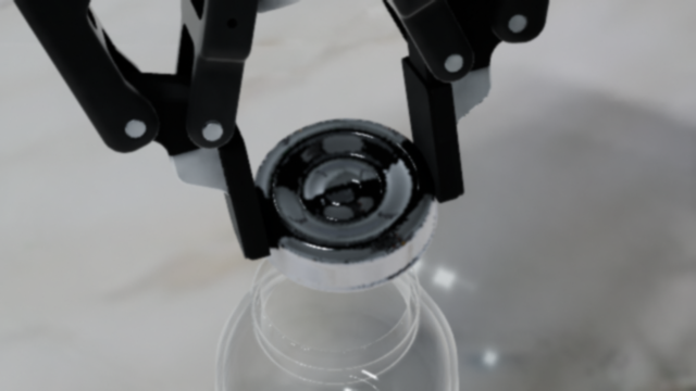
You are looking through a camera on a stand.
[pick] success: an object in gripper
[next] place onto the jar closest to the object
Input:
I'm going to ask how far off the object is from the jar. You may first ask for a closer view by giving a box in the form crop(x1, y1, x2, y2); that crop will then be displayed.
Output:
crop(220, 51, 560, 391)
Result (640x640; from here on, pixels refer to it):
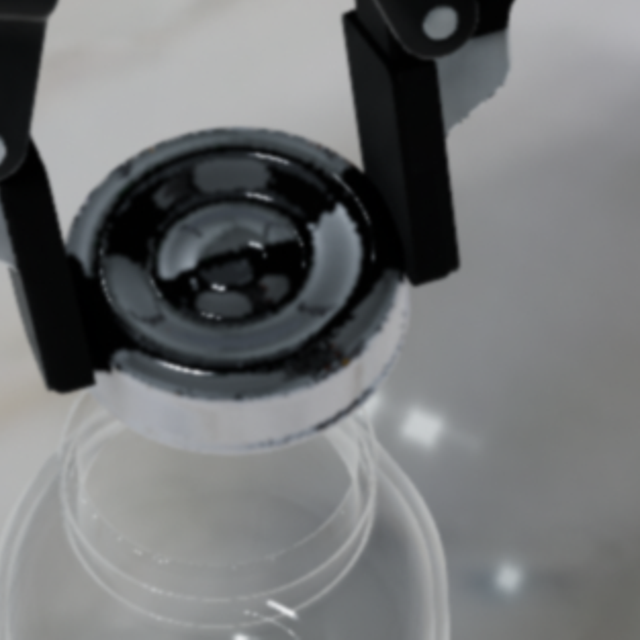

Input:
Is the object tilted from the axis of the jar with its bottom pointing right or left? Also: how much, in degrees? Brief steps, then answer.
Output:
Bottom at [236, 309]
10 mm back along its center line: [232, 270]
If it were straight, that would be at [236, 267]
The difference has a component of 3.7 px left
At about 6.71 px/mm, that's 3.7 / 6.71 = 0.6 mm
Its top leans asin(0.6 / 10) = 3° that way, so its bottom points right
So: right, 3°

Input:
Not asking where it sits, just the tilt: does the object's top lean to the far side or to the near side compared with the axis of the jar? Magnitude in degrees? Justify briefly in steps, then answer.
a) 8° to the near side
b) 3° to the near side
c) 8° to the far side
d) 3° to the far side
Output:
If it were straight, the object would be seen about 39° from end-on
It's seen about 36° from end-on
Its top leans 39 - 36 = 3° to the near side, so its bottom points to the far side
So: b

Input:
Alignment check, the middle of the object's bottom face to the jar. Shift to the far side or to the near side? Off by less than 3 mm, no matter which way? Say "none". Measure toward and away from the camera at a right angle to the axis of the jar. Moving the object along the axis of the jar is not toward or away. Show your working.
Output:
Bottom at [236, 309], jar at [217, 442]
Gap along the axis ≈ 10.9 mm
Pushed straight on, it lands at [236, 353]
Its miss has a component of 88.1 px to the far side
Scale that way ≈ 5.2 px/mm
Offset = 88.1 / 5.2 = 16.9 mm
So: near side

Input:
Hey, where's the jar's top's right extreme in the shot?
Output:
[375, 440]

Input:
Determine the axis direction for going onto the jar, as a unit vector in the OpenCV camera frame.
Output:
[0.00, 0.65, 0.76]

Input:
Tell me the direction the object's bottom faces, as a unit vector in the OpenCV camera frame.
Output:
[0.06, 0.60, 0.80]
